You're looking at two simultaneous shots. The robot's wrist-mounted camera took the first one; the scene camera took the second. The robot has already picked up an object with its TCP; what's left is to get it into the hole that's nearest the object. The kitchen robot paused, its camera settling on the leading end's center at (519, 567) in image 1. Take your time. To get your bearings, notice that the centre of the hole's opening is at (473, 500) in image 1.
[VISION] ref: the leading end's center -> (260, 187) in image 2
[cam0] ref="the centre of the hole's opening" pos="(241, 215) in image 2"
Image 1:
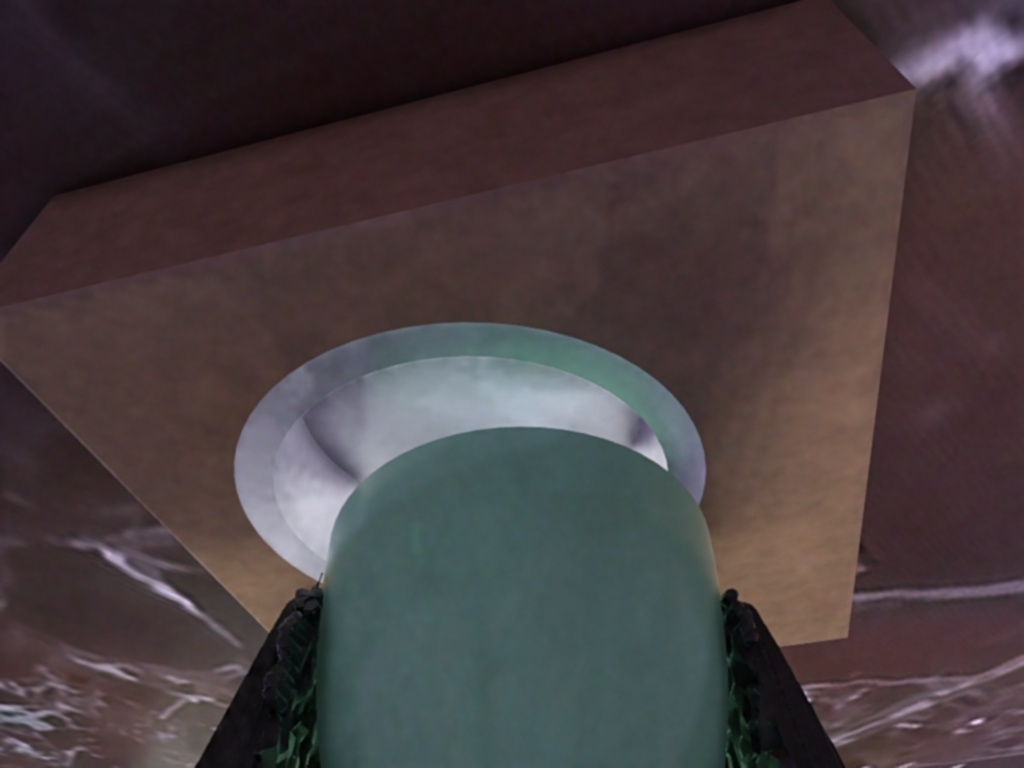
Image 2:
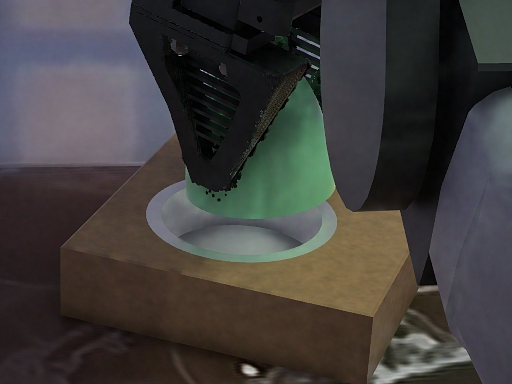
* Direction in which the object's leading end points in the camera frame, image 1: [0.00, -0.61, 0.79]
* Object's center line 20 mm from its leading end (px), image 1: (521, 682)
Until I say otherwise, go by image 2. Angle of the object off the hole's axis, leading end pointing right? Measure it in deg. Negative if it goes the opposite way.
6
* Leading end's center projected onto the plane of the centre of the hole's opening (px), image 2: (259, 211)
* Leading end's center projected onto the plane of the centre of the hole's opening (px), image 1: (517, 511)
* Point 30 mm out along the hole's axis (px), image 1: (470, 673)
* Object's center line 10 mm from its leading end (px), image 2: (259, 164)
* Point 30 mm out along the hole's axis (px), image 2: (245, 148)
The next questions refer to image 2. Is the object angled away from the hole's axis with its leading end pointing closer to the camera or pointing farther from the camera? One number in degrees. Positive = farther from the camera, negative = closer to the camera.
-2
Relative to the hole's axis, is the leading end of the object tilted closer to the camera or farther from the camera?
Closer
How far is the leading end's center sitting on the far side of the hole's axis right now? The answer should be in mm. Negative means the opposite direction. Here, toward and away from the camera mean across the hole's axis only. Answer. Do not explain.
5
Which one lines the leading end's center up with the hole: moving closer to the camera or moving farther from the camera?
Closer
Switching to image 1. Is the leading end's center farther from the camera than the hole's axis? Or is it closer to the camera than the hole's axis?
Farther
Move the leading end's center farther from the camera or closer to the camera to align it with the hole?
Closer
